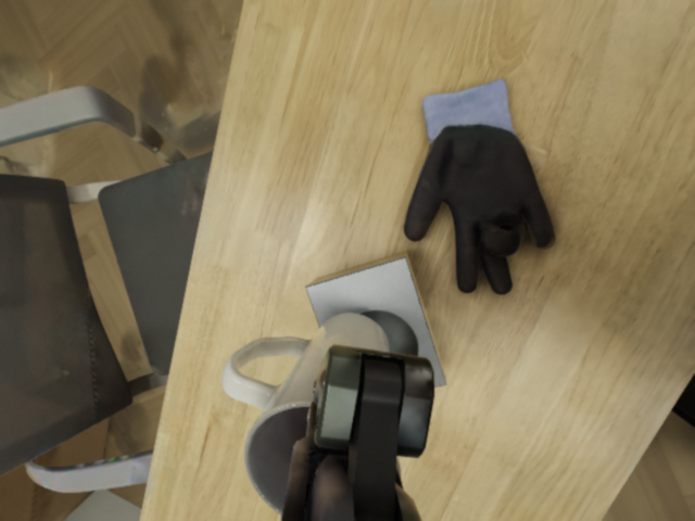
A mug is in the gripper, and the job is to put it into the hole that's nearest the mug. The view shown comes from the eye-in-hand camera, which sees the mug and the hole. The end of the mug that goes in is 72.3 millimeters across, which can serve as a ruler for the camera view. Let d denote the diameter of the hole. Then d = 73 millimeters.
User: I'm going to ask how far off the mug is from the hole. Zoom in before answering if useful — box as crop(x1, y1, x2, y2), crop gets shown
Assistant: crop(250, 230, 470, 450)
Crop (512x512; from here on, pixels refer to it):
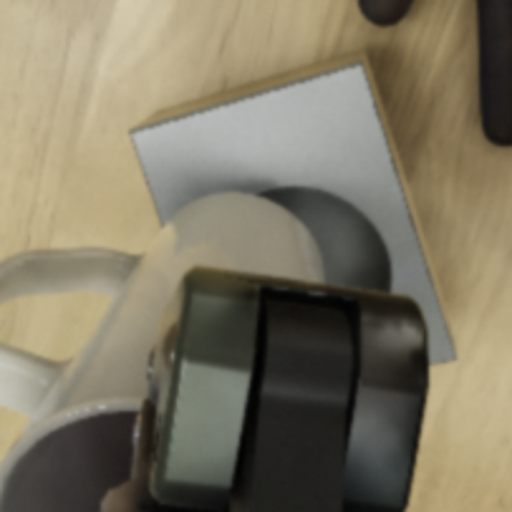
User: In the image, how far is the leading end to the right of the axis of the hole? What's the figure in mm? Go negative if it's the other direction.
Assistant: -23.9
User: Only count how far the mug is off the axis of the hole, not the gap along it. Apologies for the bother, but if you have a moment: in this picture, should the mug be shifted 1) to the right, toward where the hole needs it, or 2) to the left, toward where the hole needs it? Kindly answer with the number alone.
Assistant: 1
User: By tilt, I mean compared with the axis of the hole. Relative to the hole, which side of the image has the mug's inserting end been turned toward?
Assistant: Left
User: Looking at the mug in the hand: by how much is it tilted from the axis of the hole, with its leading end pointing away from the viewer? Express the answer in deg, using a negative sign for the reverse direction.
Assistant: -4
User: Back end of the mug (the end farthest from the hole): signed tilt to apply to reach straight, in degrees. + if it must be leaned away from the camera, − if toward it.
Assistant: -4°
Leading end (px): (237, 270)
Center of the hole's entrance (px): (300, 272)
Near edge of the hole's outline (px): (328, 191)
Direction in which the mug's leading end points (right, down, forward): [0.15, -0.24, 0.96]
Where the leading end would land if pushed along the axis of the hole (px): (242, 258)
